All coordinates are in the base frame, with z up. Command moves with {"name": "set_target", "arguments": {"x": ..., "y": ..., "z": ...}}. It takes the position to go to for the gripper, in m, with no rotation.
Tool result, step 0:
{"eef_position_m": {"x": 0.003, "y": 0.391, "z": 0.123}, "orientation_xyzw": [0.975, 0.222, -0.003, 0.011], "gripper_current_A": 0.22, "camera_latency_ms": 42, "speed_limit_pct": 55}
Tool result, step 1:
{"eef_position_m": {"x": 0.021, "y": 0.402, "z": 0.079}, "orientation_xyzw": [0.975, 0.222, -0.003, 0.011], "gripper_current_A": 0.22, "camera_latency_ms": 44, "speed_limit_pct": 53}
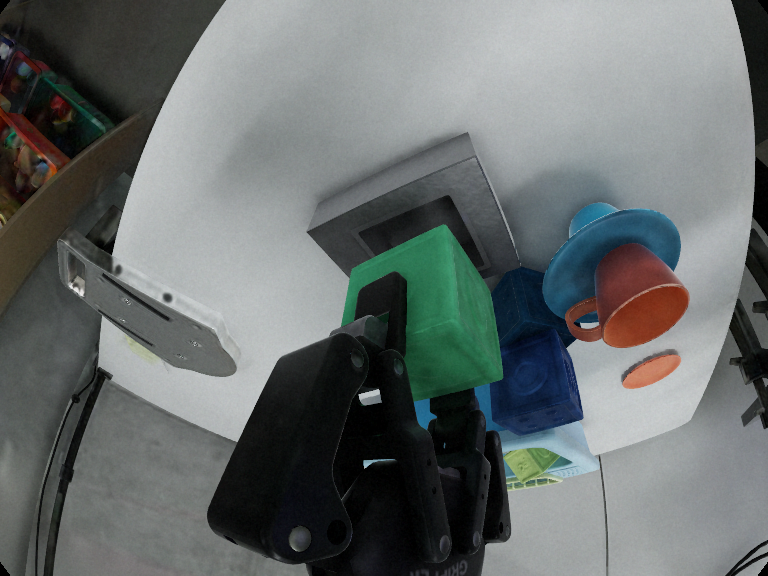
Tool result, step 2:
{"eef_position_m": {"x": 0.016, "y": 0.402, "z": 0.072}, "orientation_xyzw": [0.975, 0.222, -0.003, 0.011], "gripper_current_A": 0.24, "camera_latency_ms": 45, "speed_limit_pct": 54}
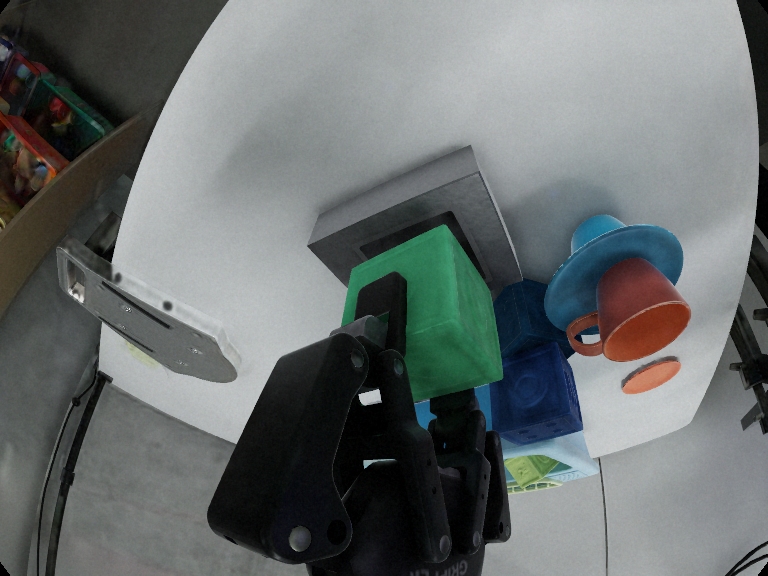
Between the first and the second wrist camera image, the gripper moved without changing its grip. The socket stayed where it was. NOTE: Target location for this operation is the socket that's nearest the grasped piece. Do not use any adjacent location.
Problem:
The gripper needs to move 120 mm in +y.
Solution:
{"name": "set_target", "arguments": {"x": 0.016, "y": 0.522, "z": 0.072}}
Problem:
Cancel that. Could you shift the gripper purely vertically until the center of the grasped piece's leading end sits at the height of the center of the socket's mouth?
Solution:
{"name": "set_target", "arguments": {"x": 0.016, "y": 0.402, "z": 0.051}}
